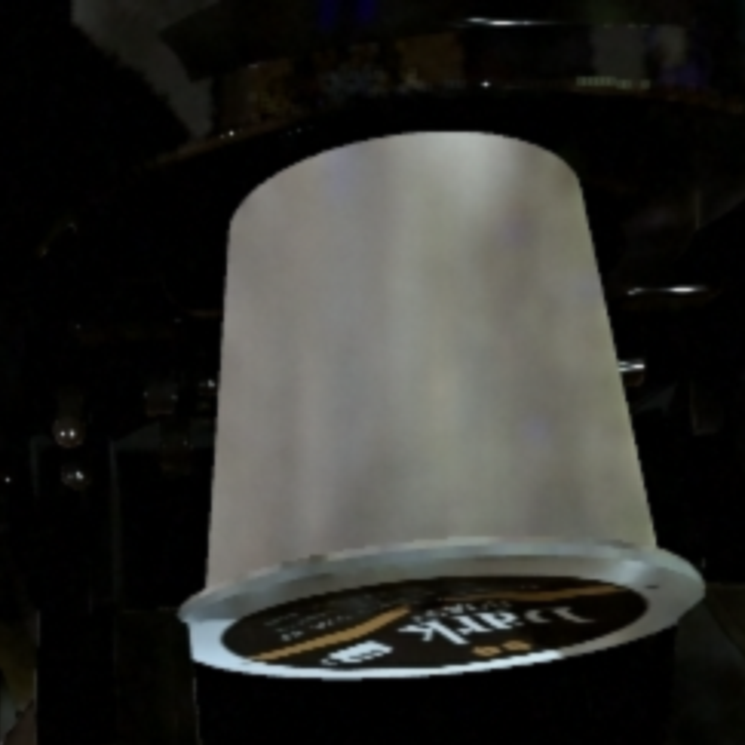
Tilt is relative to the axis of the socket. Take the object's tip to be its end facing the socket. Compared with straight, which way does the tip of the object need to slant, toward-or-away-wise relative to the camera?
Toward the camera
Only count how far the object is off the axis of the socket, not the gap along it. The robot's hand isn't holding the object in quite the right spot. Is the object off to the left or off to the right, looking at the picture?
It's off to the left.
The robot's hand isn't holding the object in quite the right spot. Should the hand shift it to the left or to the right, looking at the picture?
It should shift it to the right.
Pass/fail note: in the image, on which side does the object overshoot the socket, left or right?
Left
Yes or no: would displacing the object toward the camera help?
No
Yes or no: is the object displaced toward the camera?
Yes
